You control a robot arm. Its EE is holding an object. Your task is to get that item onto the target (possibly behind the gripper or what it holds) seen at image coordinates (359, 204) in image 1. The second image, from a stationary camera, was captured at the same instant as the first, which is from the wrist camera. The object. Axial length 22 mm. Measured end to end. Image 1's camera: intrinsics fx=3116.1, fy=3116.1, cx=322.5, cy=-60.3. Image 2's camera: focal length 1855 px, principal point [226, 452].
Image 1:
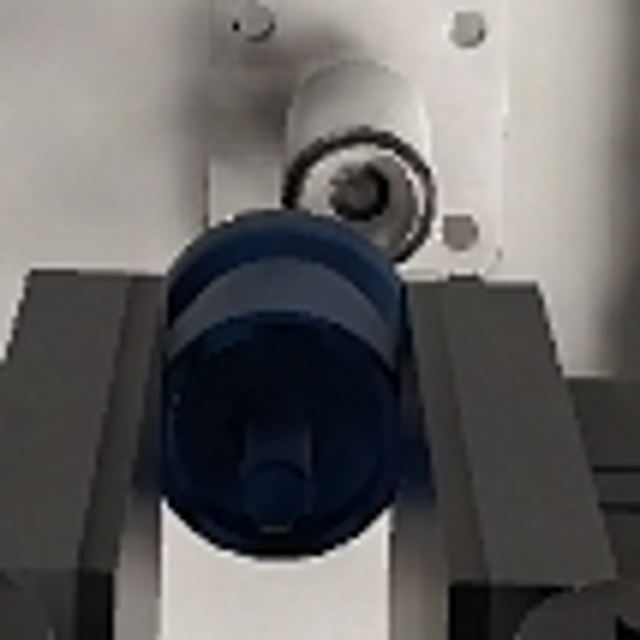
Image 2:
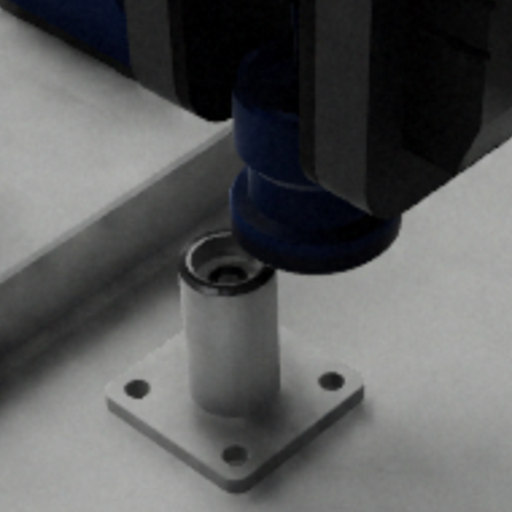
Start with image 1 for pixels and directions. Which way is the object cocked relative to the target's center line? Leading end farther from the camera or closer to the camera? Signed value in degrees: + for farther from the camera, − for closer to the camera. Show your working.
If it were straight, the object would be seen about 20° from end-on
It's seen about 21° from end-on
Its rear end leans 21 - 20 = 1° farther from the camera, so its leading end points closer to the camera
Answer: -1
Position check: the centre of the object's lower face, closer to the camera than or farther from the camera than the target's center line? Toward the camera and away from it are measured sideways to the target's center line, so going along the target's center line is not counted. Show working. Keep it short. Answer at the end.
Image 1: leading end at [282, 333], target at [359, 204]
Image 2: leading end at [315, 222], target at [227, 258]
Let g be the gap along the axis, d the offset away from image 1's camera, and s the offset to the right in image 1
s ≈ -4.1 mm
In image 1 it looks 6.8 mm out along the axis: 0.3 g + 0.95 d + 0.04 s = 6.8
In image 2 it looks 2.6 mm out along the axis: 0.76 g + 0.46 d + 0.46 s = 2.6
Solving: g = 1.8 mm, d = 6.8 mm
Answer: farther
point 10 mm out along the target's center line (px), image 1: [361, 264]
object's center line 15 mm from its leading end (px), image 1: [278, 441]
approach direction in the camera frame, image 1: [0.00, -0.22, 0.98]
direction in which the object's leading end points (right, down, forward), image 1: [0.00, -0.23, 0.97]
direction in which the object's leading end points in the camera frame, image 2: [0.03, 0.69, 0.72]
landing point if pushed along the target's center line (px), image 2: [315, 239]
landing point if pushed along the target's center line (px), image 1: [283, 322]
